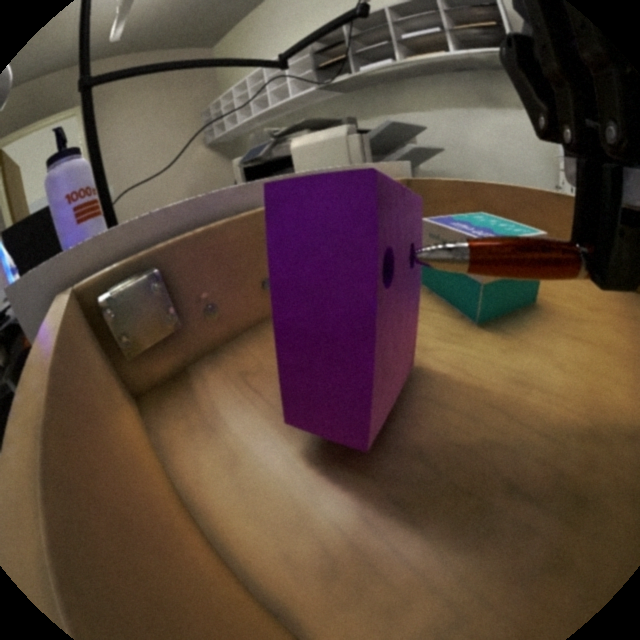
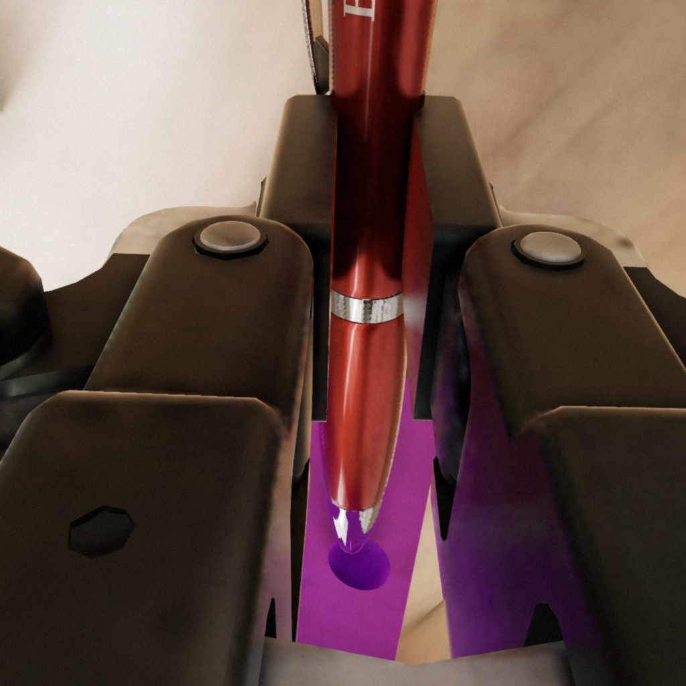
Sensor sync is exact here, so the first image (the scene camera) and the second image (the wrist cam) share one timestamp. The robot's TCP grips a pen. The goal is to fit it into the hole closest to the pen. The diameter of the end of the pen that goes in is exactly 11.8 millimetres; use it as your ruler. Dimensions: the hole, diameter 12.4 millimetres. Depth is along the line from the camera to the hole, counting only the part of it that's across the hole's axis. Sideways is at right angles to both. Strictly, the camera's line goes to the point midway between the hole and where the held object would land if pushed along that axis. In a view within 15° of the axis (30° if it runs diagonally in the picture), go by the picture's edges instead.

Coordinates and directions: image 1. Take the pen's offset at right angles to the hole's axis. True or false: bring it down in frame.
True

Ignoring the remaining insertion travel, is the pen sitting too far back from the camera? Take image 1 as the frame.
Yes.

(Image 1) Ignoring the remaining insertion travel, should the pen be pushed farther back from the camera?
No.

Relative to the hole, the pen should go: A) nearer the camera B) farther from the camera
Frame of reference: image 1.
A

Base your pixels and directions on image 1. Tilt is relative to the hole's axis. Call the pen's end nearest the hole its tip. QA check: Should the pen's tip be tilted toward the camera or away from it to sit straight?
The tip should be tilted 13° away from the camera.

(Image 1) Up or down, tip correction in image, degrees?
Up 5°

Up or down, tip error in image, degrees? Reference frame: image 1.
Down 5°
